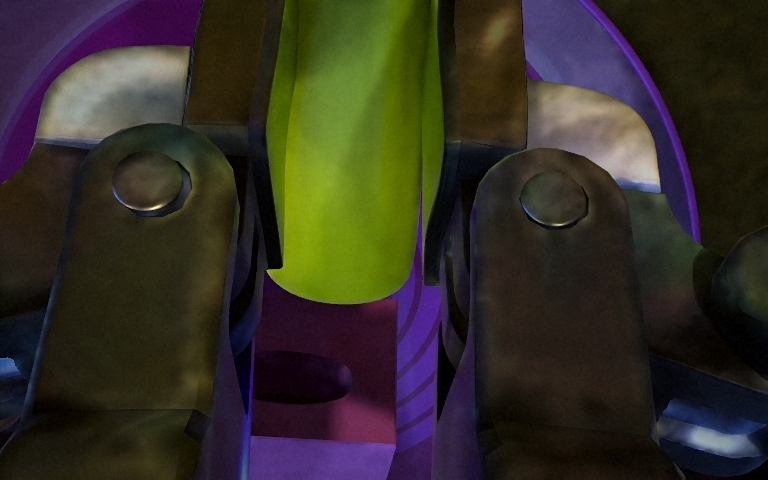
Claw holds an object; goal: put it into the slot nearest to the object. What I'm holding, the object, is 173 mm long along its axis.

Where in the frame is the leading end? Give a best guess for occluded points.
[335, 295]
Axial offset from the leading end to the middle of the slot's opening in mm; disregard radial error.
36 mm
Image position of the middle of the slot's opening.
[287, 376]
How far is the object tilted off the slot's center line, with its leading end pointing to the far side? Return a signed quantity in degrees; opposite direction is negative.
0
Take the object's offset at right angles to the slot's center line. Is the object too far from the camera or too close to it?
Too close to the camera, by 2 mm.
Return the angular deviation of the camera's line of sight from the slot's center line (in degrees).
27 deg
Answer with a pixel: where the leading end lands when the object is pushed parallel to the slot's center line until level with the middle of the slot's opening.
[324, 390]
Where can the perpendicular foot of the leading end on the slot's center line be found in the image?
[291, 279]
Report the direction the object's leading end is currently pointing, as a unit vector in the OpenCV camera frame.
[-0.09, 0.58, 0.81]
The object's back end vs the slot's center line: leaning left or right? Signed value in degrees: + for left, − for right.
1
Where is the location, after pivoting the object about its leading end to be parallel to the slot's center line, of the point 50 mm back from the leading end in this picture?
[360, 76]
